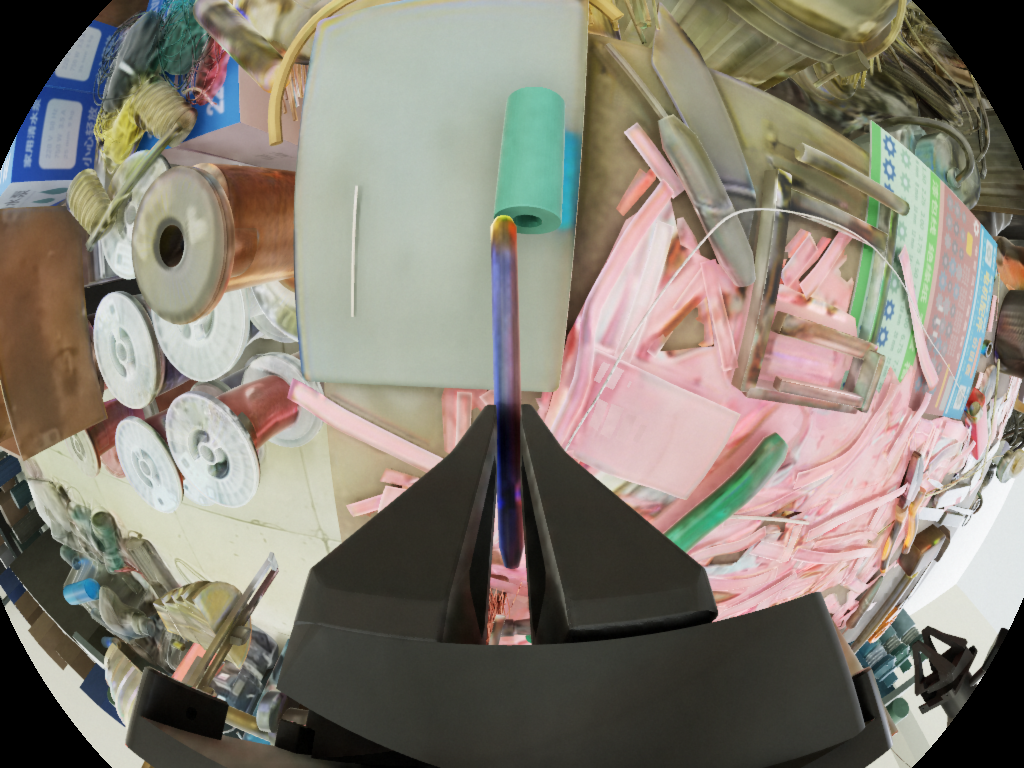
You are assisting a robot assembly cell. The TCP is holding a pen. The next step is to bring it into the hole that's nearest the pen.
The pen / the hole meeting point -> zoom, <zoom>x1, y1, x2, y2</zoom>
<zoom>450, 150, 600, 300</zoom>
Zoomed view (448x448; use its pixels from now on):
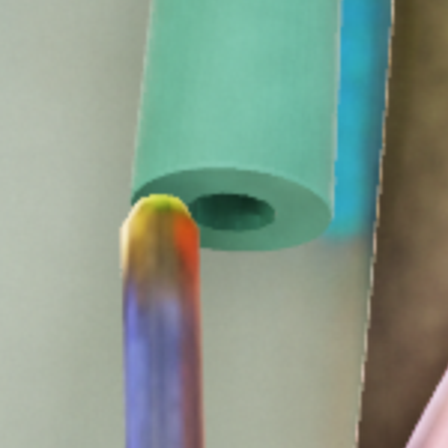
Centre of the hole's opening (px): (231, 213)
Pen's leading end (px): (159, 205)
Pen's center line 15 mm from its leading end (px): (161, 332)
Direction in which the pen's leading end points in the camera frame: [-0.02, -1.00, 0.00]
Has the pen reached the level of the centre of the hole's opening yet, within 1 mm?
Yes
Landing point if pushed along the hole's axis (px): (159, 197)
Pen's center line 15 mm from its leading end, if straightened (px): (147, 331)
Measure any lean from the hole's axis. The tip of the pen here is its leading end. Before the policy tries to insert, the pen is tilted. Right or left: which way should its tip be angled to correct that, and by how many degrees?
Right, 6 degrees
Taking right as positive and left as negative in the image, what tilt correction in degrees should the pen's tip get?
6°
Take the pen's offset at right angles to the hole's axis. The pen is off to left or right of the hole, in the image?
Left
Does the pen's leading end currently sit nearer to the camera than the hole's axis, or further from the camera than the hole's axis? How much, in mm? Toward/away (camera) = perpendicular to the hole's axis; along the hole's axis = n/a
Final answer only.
2 mm nearer
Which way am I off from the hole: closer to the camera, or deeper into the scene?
Closer to the camera.
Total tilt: 6°
